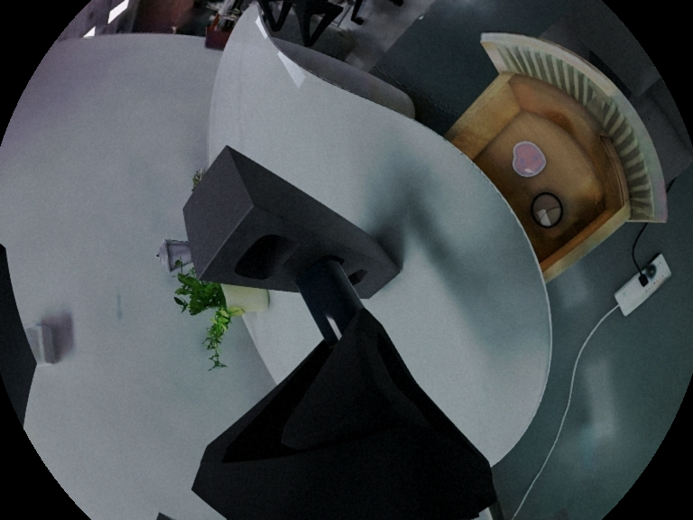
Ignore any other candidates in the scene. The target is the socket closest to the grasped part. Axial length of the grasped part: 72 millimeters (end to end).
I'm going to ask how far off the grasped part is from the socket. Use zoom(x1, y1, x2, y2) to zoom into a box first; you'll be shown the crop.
zoom(210, 200, 340, 330)
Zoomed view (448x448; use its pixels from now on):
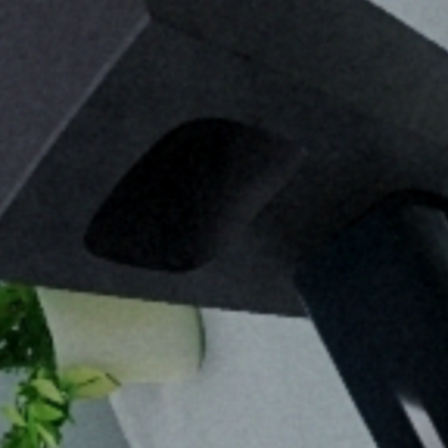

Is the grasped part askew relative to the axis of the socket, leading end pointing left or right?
Right

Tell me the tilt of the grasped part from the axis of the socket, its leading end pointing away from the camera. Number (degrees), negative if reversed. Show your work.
Leading end at (364, 245)
20 mm back along its center line: (429, 366)
If it were straight, that would be at (434, 358)
The difference has a component of 5.3 px farther from the camera
At about 2.27 px/mm, that's 5.3 / 2.27 = 2.3 mm
Its back end leans asin(2.3 / 20) = 7° that way, so its leading end points closer to the camera
Answer: -7

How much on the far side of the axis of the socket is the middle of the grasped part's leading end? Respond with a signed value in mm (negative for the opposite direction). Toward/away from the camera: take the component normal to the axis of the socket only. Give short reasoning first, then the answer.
Leading end at (364, 245), socket at (379, 246)
Gap along the axis ≈ 3.2 mm
Pushed straight in, it lands at (354, 229)
Its miss has a component of 27.8 px closer to the camera
Scale that way ≈ 3.05 px/mm
Offset = 27.8 / 3.05 = 9.1 mm
Answer: -9.1
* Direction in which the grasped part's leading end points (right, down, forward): [-0.48, -0.81, 0.33]
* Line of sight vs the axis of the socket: 64 degrees
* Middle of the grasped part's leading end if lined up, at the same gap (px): (389, 261)
